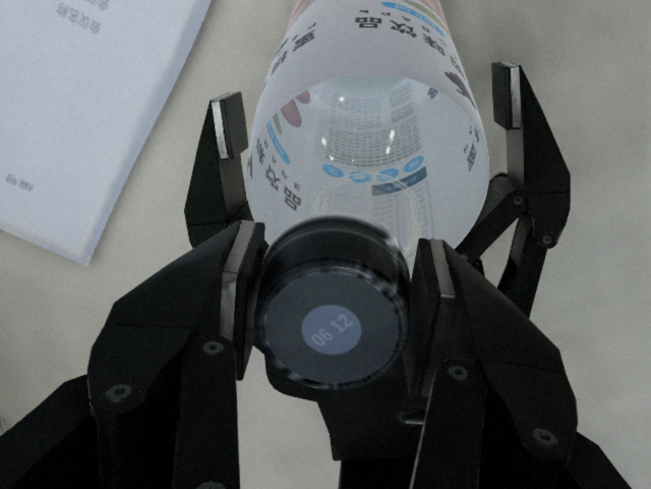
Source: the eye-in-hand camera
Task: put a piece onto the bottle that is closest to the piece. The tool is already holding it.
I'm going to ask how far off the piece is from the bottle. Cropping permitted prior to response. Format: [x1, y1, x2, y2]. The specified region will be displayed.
[180, 130, 490, 440]
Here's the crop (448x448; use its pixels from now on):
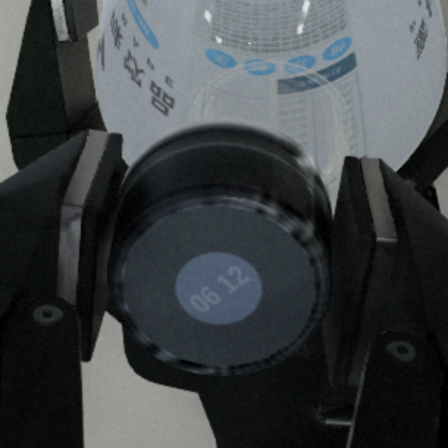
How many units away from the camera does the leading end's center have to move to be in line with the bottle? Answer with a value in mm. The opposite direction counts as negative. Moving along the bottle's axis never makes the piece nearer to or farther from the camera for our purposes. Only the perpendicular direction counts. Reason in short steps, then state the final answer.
Leading end at (224, 212), bottle at (268, 200)
Gap along the axis ≈ 4.4 mm
Pushed straight on, it lands at (225, 195)
Its miss has a component of 3.2 px toward the camera
Scale that way ≈ 5.32 px/mm
Offset = 3.2 / 5.32 = 0.6 mm
=> 0.6
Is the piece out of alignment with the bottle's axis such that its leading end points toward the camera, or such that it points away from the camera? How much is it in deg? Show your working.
If it were straight, the piece would be seen about 37° from end-on
It's seen about 30° from end-on
Its back end leans 37 - 30 = 7° toward the camera, so its leading end points away from the camera
=> Away, 7 degrees
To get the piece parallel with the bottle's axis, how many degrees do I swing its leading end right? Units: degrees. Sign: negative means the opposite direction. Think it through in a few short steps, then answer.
Leading end at (224, 212)
20 mm back along its center line: (219, 289)
If it were straight, that would be at (218, 302)
The difference has a component of 0.3 px right
At about 7.54 px/mm, that's 0.3 / 7.54 = 0.0 mm
Its back end leans asin(0.0 / 20) = 0° that way
=> 0
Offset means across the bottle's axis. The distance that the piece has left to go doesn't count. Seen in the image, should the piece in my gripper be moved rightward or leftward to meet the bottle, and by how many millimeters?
Rightward, 6.5 mm
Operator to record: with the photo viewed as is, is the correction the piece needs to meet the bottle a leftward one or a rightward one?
Rightward
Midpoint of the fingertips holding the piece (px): (224, 219)
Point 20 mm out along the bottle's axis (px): (267, 286)
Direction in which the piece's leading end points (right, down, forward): [0.05, -0.46, 0.89]
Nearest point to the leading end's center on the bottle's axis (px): (268, 217)
